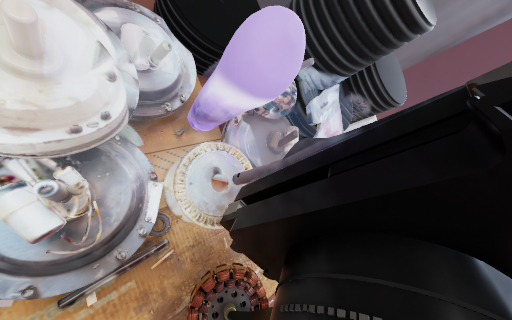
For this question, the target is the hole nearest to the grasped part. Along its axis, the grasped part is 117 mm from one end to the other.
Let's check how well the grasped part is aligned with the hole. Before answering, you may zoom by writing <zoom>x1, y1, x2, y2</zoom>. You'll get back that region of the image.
<zoom>180, 120, 280, 220</zoom>
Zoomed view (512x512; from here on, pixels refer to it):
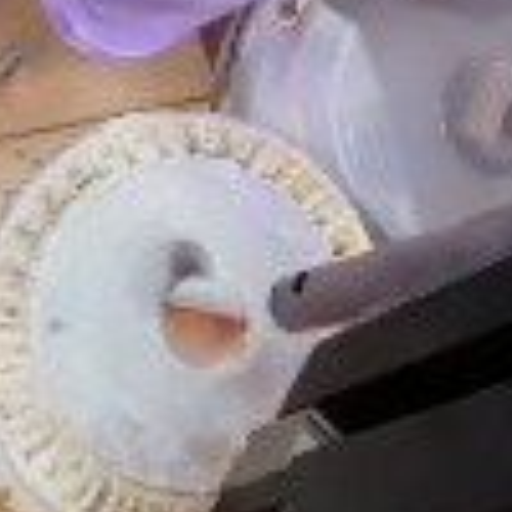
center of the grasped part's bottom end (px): (294, 305)
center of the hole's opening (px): (207, 323)
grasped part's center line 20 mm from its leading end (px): (339, 293)
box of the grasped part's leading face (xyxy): [267, 275, 320, 335]
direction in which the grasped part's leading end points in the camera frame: [-0.56, 0.21, 0.80]
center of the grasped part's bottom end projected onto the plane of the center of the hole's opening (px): (183, 331)
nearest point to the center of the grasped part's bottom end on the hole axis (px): (320, 295)
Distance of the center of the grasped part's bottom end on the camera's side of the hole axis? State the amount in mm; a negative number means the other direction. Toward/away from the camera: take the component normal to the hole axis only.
7
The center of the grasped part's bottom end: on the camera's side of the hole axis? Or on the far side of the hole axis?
camera's side
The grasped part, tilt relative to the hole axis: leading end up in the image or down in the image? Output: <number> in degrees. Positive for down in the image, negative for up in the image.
1
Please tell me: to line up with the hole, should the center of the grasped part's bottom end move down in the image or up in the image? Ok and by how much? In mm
1 mm up
